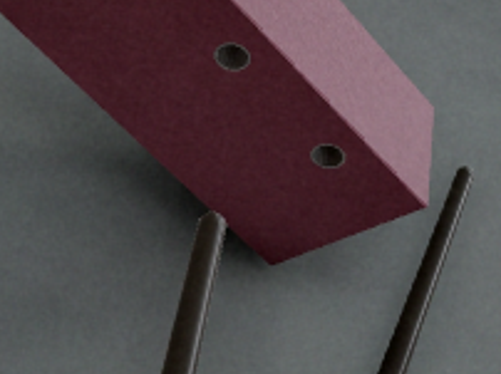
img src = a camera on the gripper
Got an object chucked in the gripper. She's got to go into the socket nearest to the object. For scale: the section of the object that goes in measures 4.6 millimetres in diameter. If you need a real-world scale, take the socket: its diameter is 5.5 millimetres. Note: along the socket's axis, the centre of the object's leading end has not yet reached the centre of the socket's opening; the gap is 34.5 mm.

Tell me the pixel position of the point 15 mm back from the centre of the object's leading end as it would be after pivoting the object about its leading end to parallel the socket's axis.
x=197, y=292
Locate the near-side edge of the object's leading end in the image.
x=215, y=209
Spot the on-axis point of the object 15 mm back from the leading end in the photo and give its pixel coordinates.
x=197, y=287
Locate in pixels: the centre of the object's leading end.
x=213, y=218
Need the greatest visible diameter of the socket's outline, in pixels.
31
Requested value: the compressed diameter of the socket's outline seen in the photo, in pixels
23
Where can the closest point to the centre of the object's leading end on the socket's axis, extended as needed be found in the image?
x=199, y=201
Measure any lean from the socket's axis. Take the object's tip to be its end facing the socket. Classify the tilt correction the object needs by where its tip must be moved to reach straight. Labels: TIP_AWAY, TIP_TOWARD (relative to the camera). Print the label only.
TIP_TOWARD
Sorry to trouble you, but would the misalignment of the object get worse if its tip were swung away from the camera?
Yes
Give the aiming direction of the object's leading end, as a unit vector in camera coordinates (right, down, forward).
[0.20, -0.67, 0.71]
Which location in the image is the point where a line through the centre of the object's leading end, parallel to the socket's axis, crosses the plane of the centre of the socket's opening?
x=244, y=73
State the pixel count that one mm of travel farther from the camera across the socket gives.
4.2
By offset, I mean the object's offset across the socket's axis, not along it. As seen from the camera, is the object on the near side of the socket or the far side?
far
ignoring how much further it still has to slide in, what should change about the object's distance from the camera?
make it closer
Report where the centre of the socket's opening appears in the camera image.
x=232, y=57
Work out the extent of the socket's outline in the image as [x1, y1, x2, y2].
[216, 45, 248, 68]
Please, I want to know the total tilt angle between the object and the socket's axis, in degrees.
4
